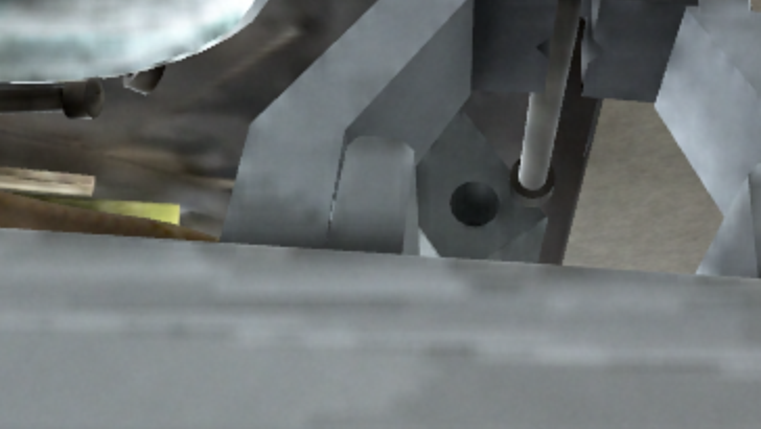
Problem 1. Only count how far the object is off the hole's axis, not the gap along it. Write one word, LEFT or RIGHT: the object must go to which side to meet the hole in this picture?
LEFT
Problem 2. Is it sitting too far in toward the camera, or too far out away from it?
Too far out away from it
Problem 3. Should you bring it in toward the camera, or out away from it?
In toward the camera
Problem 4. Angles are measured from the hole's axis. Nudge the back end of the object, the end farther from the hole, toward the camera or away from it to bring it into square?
Away from it
